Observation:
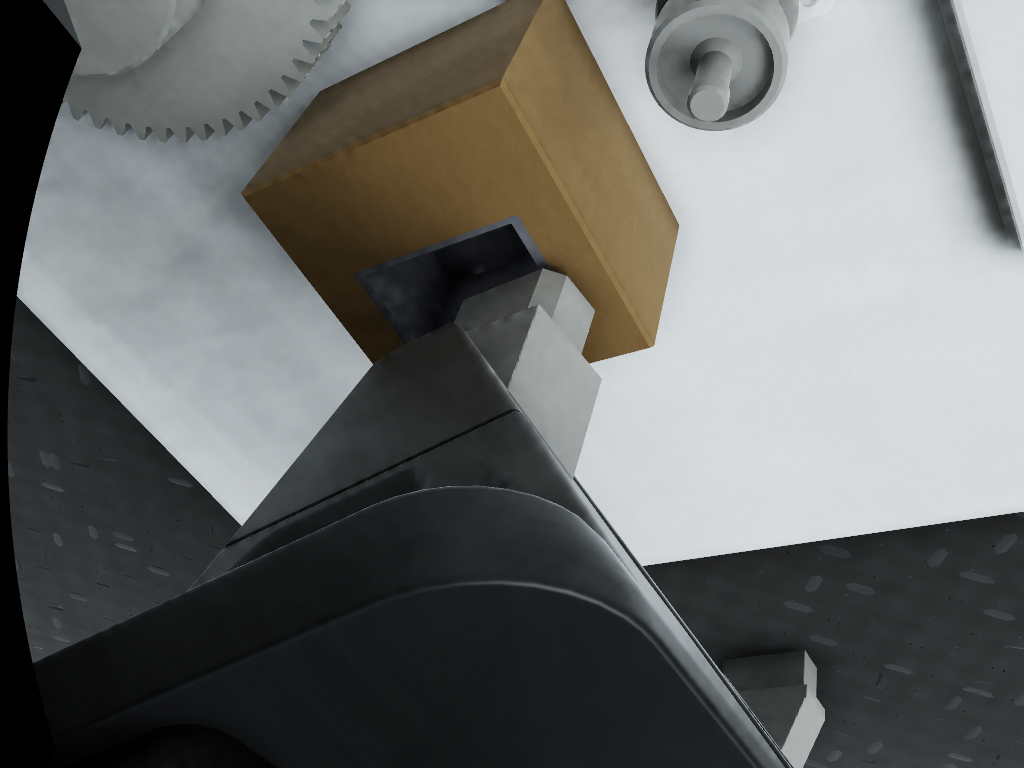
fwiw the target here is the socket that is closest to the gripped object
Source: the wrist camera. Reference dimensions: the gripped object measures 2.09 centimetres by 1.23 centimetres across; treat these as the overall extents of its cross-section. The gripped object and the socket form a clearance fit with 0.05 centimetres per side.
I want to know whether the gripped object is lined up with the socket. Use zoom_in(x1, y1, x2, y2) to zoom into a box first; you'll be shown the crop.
zoom_in(220, 30, 790, 600)
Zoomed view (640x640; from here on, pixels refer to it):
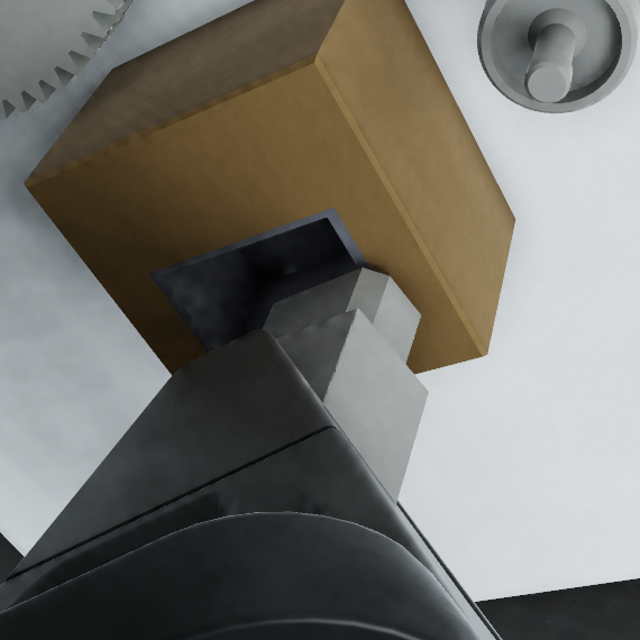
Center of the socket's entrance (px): (272, 294)
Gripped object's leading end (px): (339, 311)
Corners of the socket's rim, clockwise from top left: (161, 275), (327, 217), (387, 314), (224, 362)
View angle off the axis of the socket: 42 deg
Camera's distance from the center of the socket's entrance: 12.5 cm
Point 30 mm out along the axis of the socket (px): (184, 496)
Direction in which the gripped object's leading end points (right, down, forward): [0.27, -0.72, 0.64]
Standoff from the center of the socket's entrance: 0.9 mm
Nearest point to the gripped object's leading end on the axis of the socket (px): (270, 300)
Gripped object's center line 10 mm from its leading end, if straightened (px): (316, 372)
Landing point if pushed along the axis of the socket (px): (341, 306)
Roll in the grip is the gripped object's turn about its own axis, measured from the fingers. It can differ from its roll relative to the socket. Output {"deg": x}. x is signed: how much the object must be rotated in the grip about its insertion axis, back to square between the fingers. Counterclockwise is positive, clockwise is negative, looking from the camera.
{"deg": -6}
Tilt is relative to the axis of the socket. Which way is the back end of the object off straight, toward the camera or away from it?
Away from the camera, by 5°.
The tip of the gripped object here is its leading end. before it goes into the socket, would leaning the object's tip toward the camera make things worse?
yes
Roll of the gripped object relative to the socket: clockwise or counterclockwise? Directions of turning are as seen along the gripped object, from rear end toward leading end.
Counterclockwise
